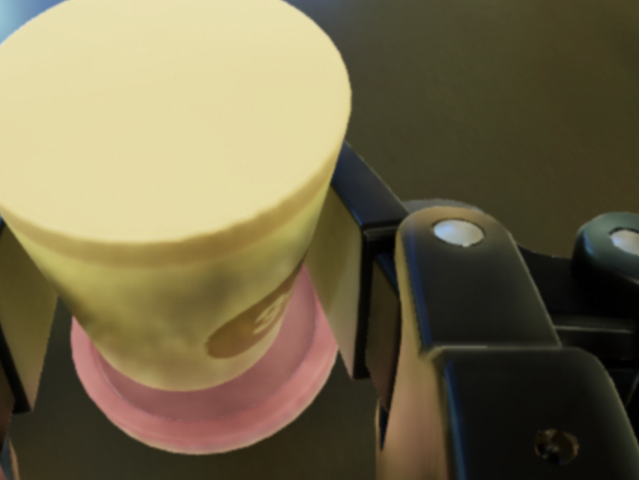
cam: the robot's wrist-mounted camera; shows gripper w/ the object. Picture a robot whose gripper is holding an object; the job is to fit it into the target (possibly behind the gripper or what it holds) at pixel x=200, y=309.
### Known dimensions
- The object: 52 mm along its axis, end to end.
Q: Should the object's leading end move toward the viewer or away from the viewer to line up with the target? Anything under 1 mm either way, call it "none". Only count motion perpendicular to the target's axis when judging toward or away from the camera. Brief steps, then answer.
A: Bottom at (184, 297), target at (200, 309)
Gap along the axis ≈ 5.8 mm
Pushed straight in, it lands at (190, 312)
Its miss has a component of 0.0 px toward the viewer
Scale that way ≈ 4.33 px/mm
Offset = 0.0 / 4.33 = 0.0 mm
Answer: none
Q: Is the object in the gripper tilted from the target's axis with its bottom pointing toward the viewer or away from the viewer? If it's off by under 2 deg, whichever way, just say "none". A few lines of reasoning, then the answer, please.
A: If it were straight, the object would be seen about 35° from end-on
It's seen about 29° from end-on
Its top leans 35 - 29 = 6° toward the viewer, so its bottom points away from the viewer
Answer: Away
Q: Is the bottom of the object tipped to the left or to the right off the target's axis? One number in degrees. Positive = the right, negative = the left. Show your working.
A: Bottom at (184, 297)
50 mm back along its center line: (151, 90)
If it were straight, that would be at (94, 83)
The difference has a component of 49.2 px to the right
At about 8.26 px/mm, that's 49.2 / 8.26 = 6.0 mm
Its top leans asin(6.0 / 50) = 7° that way, so its bottom points to the left
Answer: -7
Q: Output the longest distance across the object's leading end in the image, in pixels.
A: 201
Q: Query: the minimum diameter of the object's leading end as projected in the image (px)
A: 175
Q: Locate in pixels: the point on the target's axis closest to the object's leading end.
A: (194, 293)
